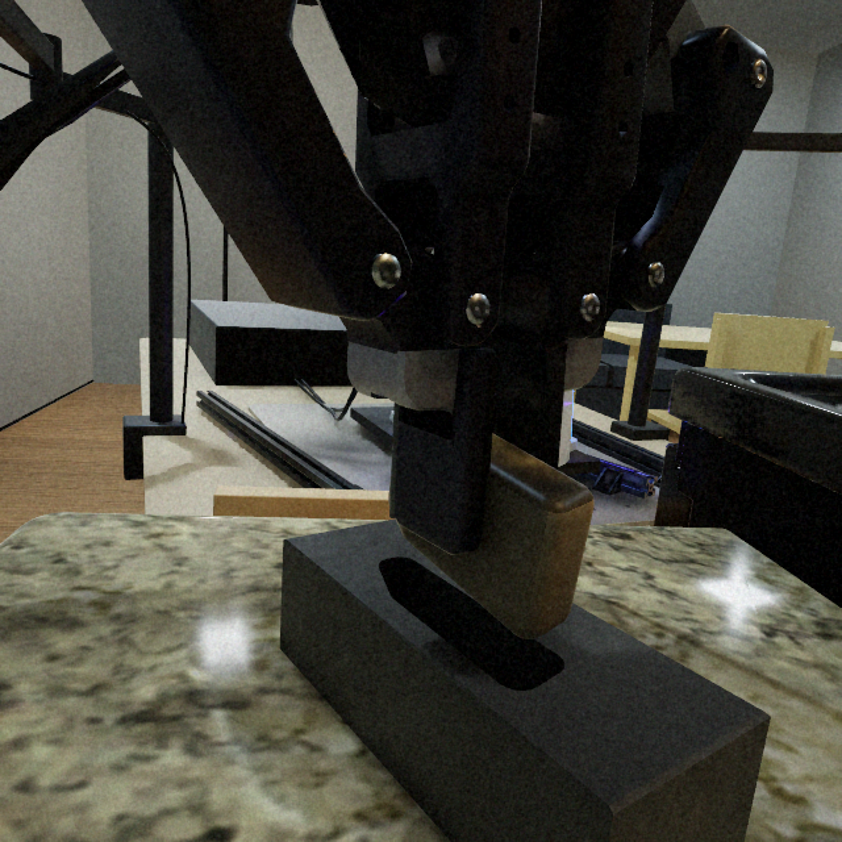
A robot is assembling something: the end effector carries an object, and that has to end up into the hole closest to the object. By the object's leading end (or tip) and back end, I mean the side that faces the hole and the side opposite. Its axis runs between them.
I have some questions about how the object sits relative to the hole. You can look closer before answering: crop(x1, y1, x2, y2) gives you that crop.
crop(280, 340, 660, 720)
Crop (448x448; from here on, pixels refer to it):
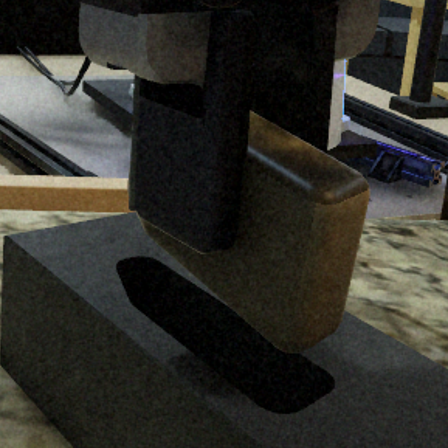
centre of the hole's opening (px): [200, 321]
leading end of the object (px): [209, 263]
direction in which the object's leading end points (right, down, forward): [-0.13, 0.94, 0.33]
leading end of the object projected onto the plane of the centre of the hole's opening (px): [203, 320]
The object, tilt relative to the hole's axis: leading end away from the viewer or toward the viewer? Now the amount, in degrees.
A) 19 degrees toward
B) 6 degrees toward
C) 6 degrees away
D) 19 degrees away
C
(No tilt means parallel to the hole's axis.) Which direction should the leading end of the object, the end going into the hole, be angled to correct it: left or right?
right
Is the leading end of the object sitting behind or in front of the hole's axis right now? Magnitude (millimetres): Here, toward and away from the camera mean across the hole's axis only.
behind, 1 mm
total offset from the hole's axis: 1 mm
